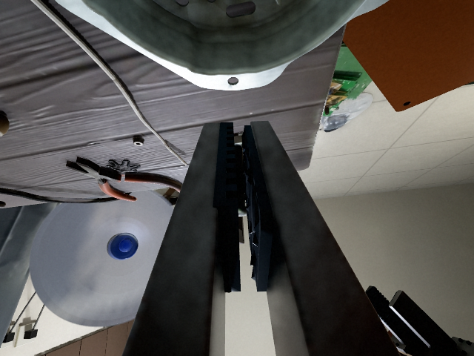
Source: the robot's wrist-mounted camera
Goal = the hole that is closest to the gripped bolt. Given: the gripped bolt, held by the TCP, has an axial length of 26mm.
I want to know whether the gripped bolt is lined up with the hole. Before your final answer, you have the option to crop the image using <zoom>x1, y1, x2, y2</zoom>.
<zoom>140, 50, 370, 280</zoom>
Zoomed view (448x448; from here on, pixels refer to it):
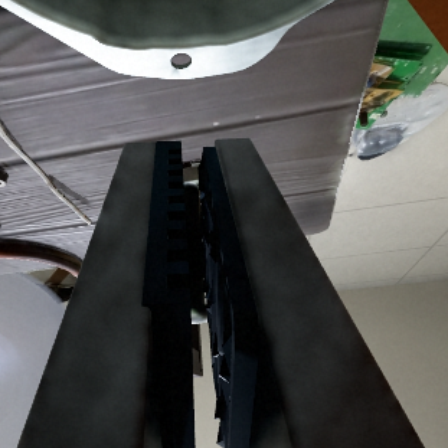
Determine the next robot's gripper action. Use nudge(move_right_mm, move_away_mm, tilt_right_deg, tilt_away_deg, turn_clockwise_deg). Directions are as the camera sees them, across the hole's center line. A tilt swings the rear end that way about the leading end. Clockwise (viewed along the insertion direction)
nudge(0.3, 0.1, 1, -5, 0)
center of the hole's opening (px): (181, 61)
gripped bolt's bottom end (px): (188, 185)
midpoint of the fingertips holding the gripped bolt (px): (189, 207)
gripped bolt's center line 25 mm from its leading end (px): (194, 316)
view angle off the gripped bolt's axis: 67 degrees
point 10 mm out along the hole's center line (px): (183, 99)
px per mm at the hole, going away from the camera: 3.5
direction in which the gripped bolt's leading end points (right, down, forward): [-0.04, -0.97, 0.25]
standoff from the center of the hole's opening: 30 mm
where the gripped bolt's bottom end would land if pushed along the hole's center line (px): (179, 60)
